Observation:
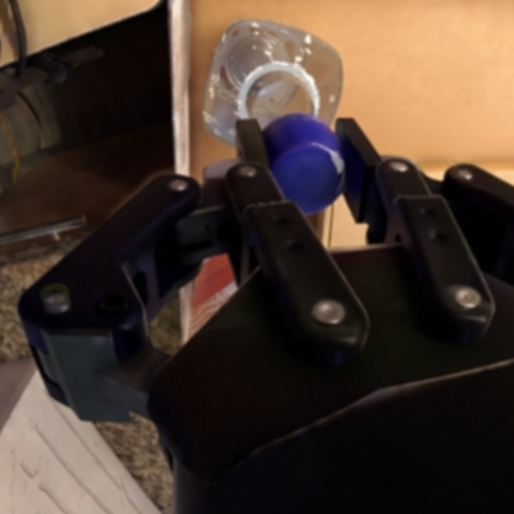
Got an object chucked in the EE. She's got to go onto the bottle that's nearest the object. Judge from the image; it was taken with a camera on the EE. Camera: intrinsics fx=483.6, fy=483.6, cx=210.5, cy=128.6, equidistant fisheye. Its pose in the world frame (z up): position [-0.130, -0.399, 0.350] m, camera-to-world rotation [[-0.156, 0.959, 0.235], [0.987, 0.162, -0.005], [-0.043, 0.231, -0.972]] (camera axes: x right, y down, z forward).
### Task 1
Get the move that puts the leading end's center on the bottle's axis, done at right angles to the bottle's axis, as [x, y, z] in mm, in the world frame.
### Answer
[-11.0, -5.3, 0.0]
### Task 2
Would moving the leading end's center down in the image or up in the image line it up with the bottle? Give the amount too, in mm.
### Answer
Up, 11.7 mm
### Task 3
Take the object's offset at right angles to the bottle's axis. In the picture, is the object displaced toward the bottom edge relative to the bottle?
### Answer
Yes
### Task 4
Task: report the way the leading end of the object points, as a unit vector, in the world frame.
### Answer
[-0.22, -0.11, -0.97]
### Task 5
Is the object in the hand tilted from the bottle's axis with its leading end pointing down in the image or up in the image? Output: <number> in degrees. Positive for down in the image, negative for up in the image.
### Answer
-13
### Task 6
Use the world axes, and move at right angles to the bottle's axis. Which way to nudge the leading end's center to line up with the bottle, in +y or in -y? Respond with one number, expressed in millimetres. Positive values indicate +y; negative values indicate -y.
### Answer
-5.3
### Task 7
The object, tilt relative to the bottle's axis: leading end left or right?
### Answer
Left
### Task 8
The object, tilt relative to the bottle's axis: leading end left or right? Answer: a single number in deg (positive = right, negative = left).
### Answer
-4
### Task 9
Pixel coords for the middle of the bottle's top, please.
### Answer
(283, 112)
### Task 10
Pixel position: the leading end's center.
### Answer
(294, 149)
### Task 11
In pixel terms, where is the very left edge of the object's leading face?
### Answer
(253, 150)
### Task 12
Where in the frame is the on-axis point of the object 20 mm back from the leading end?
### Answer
(306, 179)
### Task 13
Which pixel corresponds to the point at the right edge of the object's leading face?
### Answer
(334, 148)
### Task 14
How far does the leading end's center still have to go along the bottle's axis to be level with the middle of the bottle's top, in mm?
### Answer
Can't tell exactly from nearly end-on: probably 0 to 18 mm. A look from the side would settle it.
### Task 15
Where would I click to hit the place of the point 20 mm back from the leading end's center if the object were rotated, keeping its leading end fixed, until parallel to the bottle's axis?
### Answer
(302, 166)
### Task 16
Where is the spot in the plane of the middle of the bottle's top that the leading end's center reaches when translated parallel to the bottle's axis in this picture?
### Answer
(292, 143)
